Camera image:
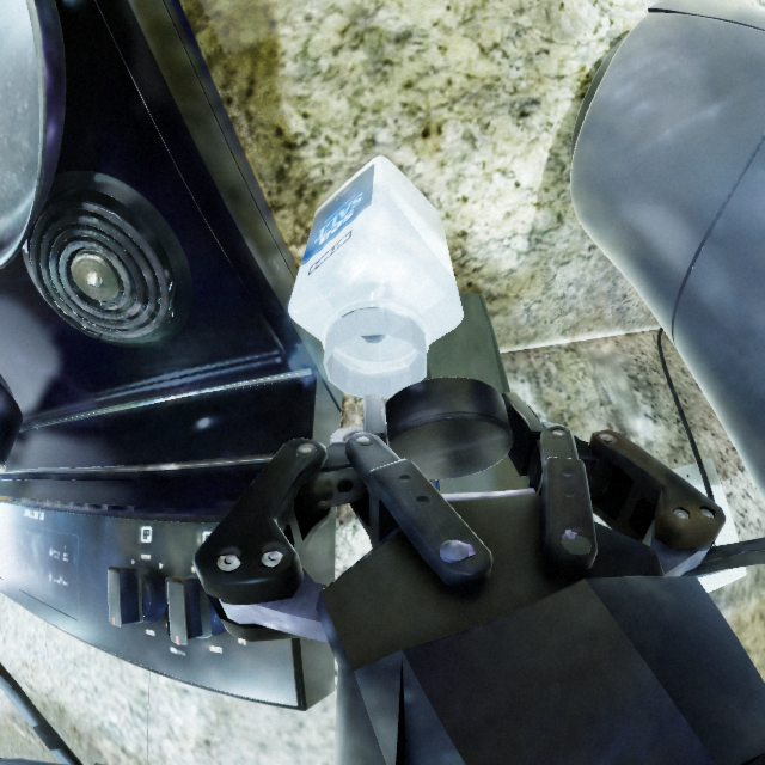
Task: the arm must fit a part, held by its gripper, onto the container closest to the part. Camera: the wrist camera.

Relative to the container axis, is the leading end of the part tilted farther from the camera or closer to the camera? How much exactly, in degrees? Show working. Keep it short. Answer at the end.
Leading end at [443, 415]
10 mm back along its center line: [445, 435]
If it were straight, that would be at [445, 435]
The difference has a component of 0.1 px farther from the camera
At about 1.19 px/mm, that's 0.1 / 1.19 = 0.1 mm
Its back end leans asin(0.1 / 10) = 1° that way, so its leading end points closer to the camera
Final answer: Closer, 1°

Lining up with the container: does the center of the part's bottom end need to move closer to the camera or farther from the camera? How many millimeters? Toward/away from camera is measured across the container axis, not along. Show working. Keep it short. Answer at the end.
Leading end at [443, 415], container at [375, 369]
Gap along the axis ≈ 25.5 mm
Pushed straight on, it lands at [437, 370]
Its miss has a component of 5.2 px farther from the camera
Scale that way ≈ 1.36 px/mm
Offset = 5.2 / 1.36 = 3.8 mm
Final answer: Closer, 3.8 mm
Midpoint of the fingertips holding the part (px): [440, 409]
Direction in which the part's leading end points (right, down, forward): [-0.01, -0.79, 0.61]
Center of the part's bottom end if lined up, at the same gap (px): [375, 414]
